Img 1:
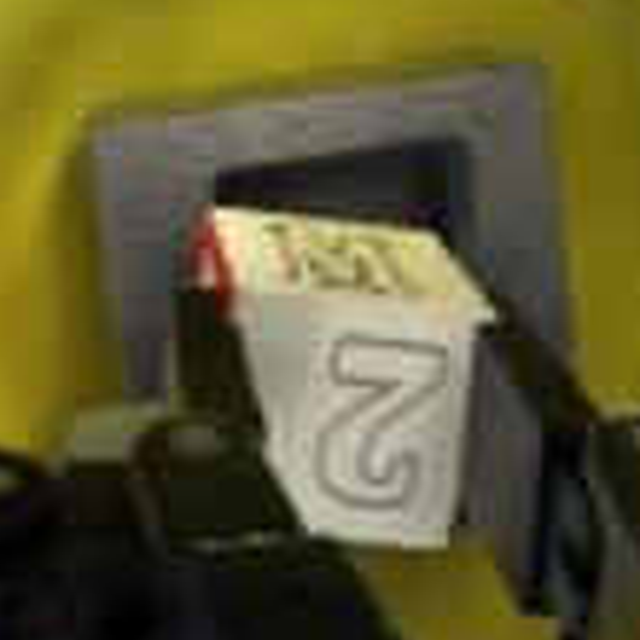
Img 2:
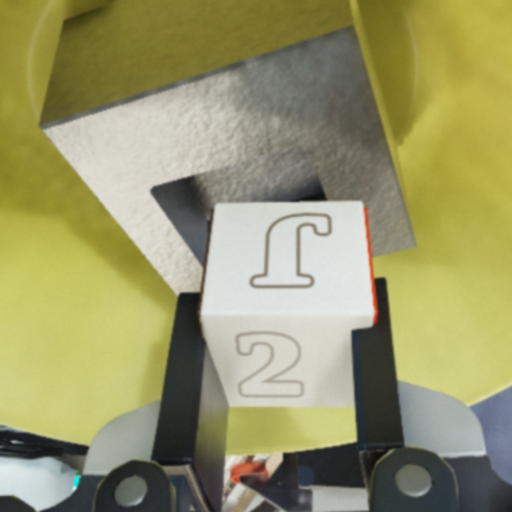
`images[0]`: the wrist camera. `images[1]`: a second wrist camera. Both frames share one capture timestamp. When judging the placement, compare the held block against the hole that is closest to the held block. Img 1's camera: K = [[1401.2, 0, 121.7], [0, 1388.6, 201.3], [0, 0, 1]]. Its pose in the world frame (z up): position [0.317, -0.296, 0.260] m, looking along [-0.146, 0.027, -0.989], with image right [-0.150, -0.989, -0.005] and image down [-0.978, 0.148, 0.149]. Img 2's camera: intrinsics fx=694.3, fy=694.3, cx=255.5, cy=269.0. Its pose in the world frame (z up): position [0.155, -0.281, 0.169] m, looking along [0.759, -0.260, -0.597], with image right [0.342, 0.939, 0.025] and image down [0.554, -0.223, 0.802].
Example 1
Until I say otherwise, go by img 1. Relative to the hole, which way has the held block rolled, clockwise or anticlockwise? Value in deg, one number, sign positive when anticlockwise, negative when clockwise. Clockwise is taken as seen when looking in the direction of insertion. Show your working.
Across its leading end, its midline runs from (186, 309) to (417, 335)
Matched to the hole, that would run from (186, 340) to (419, 304)
So it's rolled about 16° clockwise
Final answer: -16
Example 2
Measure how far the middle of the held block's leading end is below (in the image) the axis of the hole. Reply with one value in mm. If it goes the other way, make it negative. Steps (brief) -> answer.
Leading end at (302, 322), hole at (353, 272)
Gap along the axis ≈ 15.2 mm
Pushed straight in, it lands at (289, 298)
Its miss has a component of 25.8 px toward the bottom of the picture
Scale that way ≈ 6.73 px/mm
Offset = 25.8 / 6.73 = 3.8 mm
Final answer: 3.8
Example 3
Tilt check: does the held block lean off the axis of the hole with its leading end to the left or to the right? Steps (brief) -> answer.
Leading end at (302, 322)
30 mm back along its center line: (346, 418)
If it were straight, that would be at (335, 384)
The difference has a component of 12.2 px to the right
At about 8.86 px/mm, that's 12.2 / 8.86 = 1.4 mm
Its back end leans asin(1.4 / 30) = 3° that way, so its leading end points to the left
Final answer: left
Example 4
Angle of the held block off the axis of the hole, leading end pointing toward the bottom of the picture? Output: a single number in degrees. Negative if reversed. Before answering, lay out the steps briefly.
Leading end at (302, 322)
30 mm back along its center line: (346, 418)
If it were straight, that would be at (335, 384)
The difference has a component of 34.2 px toward the bottom of the picture
At about 8.49 px/mm, that's 34.2 / 8.49 = 4.0 mm
Its back end leans asin(4.0 / 30) = 8° that way, so its leading end points toward the top of the picture
Final answer: -8
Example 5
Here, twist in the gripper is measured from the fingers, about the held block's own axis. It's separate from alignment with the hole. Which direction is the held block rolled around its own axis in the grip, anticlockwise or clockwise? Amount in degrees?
7° clockwise
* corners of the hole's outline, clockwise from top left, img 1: (208, 171), (467, 132), (495, 371), (242, 407)
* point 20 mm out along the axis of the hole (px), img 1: (377, 302)
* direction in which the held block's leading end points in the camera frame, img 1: [-0.04, -0.28, 0.96]
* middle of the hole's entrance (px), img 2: (250, 216)
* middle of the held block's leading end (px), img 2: (289, 252)
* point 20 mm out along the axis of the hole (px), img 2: (252, 285)
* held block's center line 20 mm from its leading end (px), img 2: (288, 323)
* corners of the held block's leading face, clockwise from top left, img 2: (210, 201), (366, 199), (359, 297), (223, 297)
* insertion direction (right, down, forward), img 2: [-0.02, -0.80, 0.60]
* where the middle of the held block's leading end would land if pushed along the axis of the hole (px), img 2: (285, 200)
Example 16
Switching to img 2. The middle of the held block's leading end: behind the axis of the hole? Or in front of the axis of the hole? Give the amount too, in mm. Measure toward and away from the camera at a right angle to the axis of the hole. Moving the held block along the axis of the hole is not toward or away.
5.2 mm in front
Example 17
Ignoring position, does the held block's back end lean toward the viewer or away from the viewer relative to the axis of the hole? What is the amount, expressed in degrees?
7° toward
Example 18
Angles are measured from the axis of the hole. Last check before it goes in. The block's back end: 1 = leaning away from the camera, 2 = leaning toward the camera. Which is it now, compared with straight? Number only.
2
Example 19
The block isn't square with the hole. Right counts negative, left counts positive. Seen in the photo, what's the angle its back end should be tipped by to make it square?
-4°
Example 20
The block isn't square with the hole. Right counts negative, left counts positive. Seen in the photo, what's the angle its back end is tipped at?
4°
